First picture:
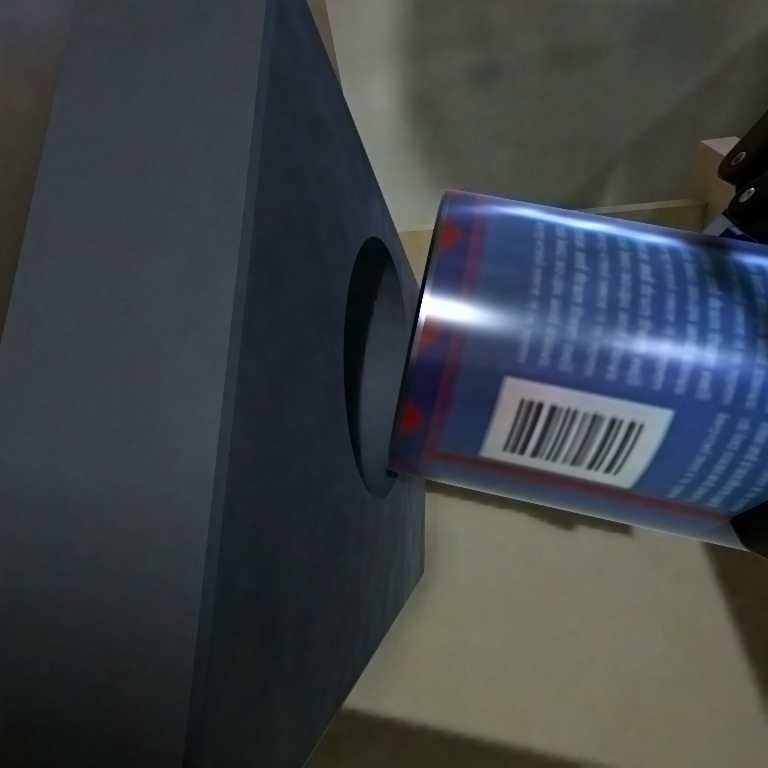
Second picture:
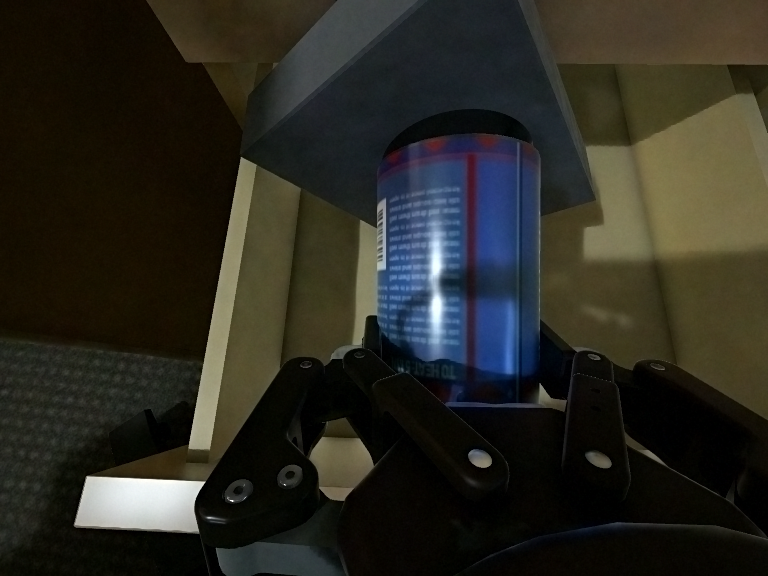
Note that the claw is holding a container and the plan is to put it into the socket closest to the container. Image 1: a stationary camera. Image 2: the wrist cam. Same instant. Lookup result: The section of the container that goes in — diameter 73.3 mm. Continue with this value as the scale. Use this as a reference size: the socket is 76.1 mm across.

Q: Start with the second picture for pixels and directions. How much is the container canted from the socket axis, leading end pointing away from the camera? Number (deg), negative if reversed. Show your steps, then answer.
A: If it were straight, the container would be seen about 55° from end-on
It's seen about 70° from end-on
Its back end leans 70 - 55 = 15° away from the camera, so its leading end points toward the camera
=> -15

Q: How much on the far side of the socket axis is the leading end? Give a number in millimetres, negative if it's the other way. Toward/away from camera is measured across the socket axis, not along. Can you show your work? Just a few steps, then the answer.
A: The second picture: leading end at (454, 168), socket at (453, 167)
The first picture: leading end at (414, 335), socket at (386, 369)
Let g be the gap along the axis, d the offset away from the second picture's camera, and s the offset to the right in the second picture
s ≈ 0.4 mm
In the second picture it looks 0.6 mm out along the axis: 0.81 g + 0.58 d = 0.6
In the first picture it looks -9.0 mm across the axis (down is positive): 0.63 d - 0.77 s = -9.0
Solving: g = 10.6 mm, d = -13.8 mm
=> -13.8

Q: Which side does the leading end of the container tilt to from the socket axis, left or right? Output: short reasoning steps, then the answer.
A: Leading end at (454, 168)
50 mm back along its center line: (454, 274)
If it were straight, that would be at (461, 268)
The difference has a component of 7.7 px left
At about 2.26 px/mm, that's 7.7 / 2.26 = 3.4 mm
Its back end leans asin(3.4 / 50) = 4° that way, so its leading end points right
=> Right
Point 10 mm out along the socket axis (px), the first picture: (418, 368)
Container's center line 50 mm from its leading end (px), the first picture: (600, 372)
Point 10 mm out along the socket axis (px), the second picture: (454, 184)
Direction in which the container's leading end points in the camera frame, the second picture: [0.00, -1.00, 0.00]
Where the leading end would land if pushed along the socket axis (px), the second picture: (453, 149)
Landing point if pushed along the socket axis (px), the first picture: (376, 336)
